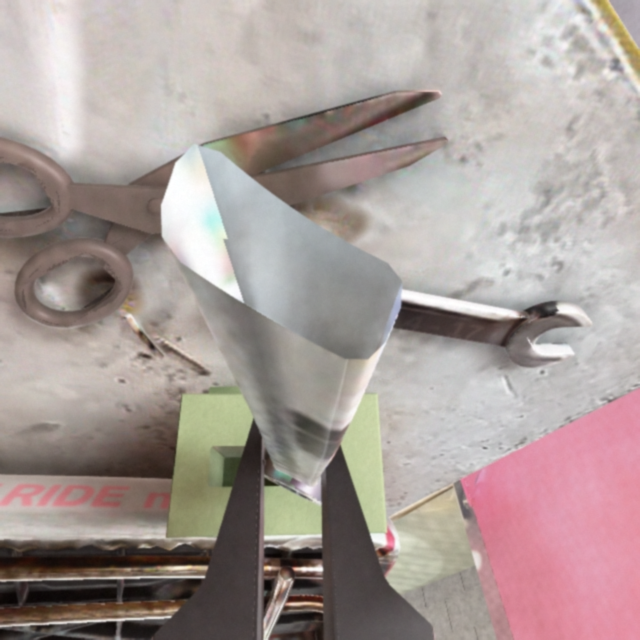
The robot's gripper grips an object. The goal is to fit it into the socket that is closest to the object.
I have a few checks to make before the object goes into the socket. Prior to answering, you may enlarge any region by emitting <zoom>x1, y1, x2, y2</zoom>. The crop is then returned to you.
<zoom>120, 340, 420, 640</zoom>
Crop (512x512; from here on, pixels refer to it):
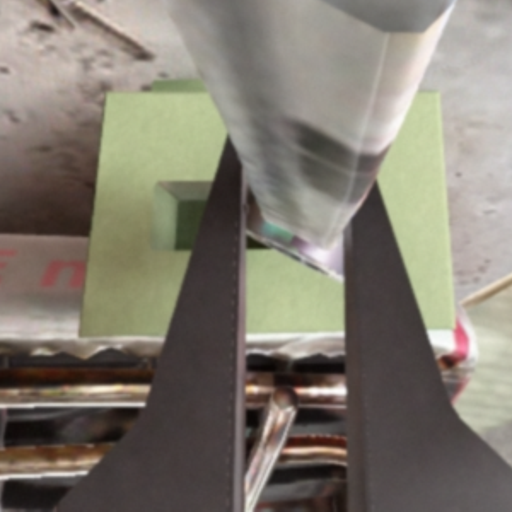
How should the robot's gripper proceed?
Roll the object 27° counterclockwise, as seen from its tail end. Shift the object 14 mm left and 4 mm up in the image. Then guide it straight in.
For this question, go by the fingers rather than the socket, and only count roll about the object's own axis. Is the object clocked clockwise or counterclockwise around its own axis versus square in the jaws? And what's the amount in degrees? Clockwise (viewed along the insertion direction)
clockwise, 27°
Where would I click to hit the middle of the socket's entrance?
(217, 214)
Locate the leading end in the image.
(301, 232)
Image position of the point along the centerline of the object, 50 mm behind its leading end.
(292, 175)
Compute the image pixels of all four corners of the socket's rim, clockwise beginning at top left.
(154, 181), (282, 180), (281, 249), (149, 251)
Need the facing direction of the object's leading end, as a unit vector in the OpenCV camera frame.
[-0.03, 0.42, 0.91]
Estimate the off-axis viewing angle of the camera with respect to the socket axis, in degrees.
7°
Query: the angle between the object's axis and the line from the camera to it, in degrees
5°
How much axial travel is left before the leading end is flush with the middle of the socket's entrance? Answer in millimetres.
Can't tell exactly when looking along the axis: roughly 15 to 30 mm. A side view would help.
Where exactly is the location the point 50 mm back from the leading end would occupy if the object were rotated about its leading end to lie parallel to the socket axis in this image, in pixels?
(311, 186)
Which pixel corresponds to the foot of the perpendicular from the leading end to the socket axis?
(205, 201)
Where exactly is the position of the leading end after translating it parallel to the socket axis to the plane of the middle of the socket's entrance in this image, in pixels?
(299, 241)
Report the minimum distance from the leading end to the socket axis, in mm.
14 mm
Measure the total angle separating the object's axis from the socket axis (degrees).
2°
